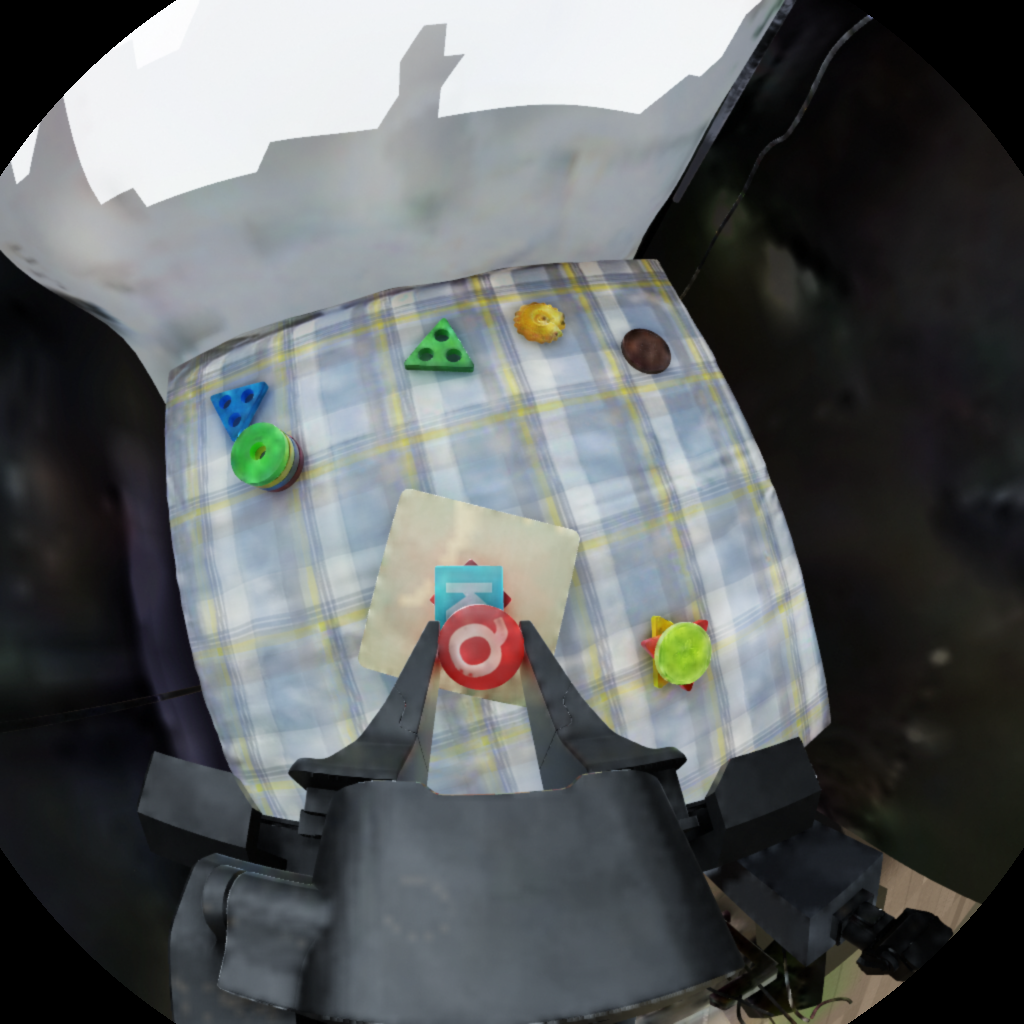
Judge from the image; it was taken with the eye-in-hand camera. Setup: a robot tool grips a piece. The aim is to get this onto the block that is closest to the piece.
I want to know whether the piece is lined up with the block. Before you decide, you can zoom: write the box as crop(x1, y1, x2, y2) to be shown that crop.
crop(300, 520, 580, 800)
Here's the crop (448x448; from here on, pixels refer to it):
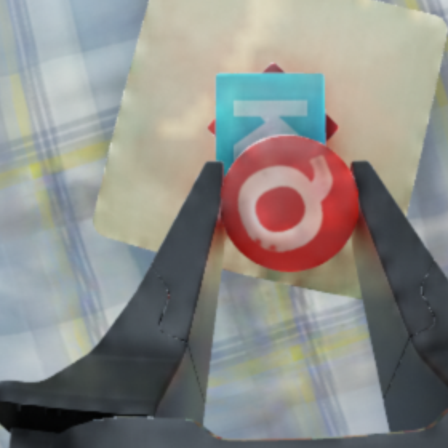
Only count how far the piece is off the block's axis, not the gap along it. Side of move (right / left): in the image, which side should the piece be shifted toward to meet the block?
Left
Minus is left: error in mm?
3.8 mm
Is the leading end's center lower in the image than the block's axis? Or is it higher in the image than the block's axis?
lower
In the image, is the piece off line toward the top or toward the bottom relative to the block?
Toward the bottom
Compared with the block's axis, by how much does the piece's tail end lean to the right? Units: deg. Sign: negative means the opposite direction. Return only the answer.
0
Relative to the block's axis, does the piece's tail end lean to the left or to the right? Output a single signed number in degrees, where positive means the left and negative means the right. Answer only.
0
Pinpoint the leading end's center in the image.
[285, 192]
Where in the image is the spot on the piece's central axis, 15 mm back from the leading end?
[287, 198]
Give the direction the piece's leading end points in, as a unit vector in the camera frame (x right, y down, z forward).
[-0.11, 0.21, 0.97]
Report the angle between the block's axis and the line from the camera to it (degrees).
1
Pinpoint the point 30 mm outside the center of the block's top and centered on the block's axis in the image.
[272, 129]
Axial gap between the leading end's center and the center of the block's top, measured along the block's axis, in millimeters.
Hard to tell when looking along the axis: probably 0 to 15 mm. A side view would settle it.
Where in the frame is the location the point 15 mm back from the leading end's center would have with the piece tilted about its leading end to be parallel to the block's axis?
[287, 199]
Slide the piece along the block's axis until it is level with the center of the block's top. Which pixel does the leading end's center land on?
[285, 191]
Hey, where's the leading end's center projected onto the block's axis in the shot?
[270, 128]
